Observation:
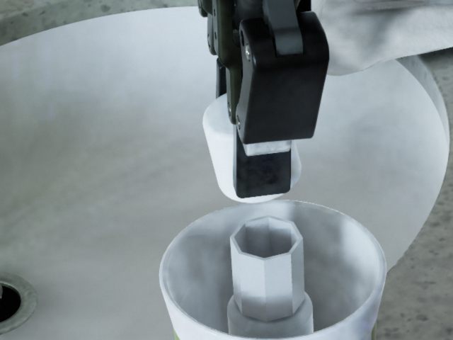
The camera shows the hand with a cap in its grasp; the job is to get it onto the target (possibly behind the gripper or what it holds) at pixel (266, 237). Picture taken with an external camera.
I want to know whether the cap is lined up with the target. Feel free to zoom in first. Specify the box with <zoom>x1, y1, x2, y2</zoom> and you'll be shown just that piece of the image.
<zoom>160, 130, 340, 310</zoom>
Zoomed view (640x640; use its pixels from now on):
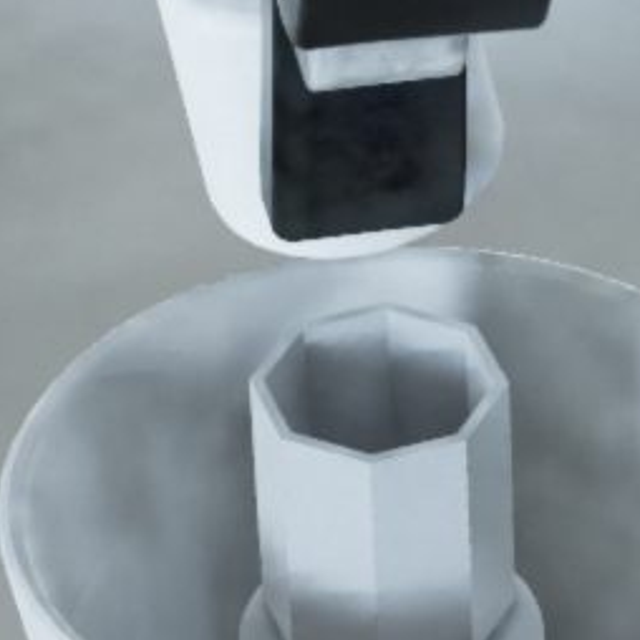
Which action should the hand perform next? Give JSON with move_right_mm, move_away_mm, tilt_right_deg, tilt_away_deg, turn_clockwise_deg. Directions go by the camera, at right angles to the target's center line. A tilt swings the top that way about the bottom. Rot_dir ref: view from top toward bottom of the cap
{"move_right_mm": 1.4, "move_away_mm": -20.7, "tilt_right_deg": 9, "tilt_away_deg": 3, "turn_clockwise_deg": 0}
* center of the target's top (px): (379, 381)
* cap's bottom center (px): (357, 167)
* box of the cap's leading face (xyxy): [211, 71, 504, 266]
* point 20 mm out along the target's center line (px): (373, 238)
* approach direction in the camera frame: [0.05, 0.81, 0.59]
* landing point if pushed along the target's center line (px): (362, 269)
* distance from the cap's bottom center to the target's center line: 20.7 mm
